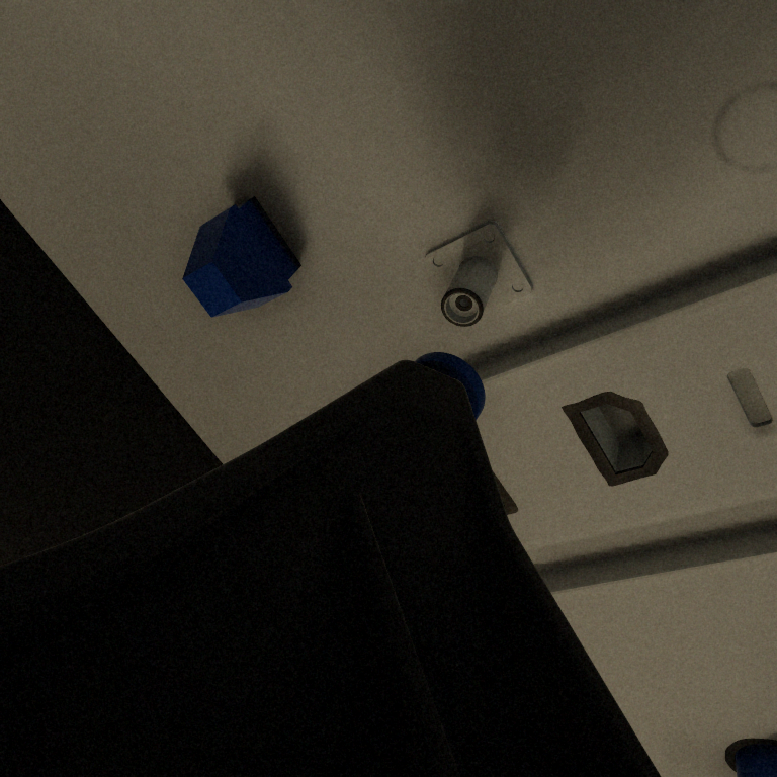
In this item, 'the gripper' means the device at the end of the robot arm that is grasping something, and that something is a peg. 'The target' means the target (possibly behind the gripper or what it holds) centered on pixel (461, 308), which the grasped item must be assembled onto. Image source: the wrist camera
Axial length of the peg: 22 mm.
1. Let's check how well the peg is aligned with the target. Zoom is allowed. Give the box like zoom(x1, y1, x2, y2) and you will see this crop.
zoom(340, 270, 540, 470)
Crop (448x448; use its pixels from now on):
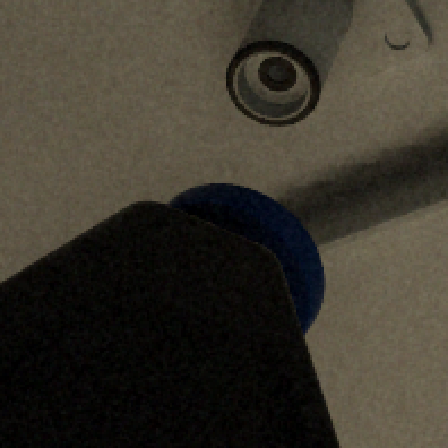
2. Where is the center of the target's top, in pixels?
(271, 86)
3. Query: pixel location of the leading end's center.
(237, 266)
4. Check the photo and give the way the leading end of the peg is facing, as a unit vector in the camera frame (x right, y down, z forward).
[0.43, -0.45, 0.78]
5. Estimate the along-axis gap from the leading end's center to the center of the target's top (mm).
21.9
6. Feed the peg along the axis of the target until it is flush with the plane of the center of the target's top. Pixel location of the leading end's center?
(297, 126)
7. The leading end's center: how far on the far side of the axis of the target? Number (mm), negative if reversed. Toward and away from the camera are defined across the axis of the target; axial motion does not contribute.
2.7
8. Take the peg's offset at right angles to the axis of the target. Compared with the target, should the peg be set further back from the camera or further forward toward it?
Further forward
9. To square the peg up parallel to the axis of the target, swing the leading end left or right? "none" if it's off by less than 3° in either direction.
left
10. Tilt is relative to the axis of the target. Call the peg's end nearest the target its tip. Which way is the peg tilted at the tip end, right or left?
Right
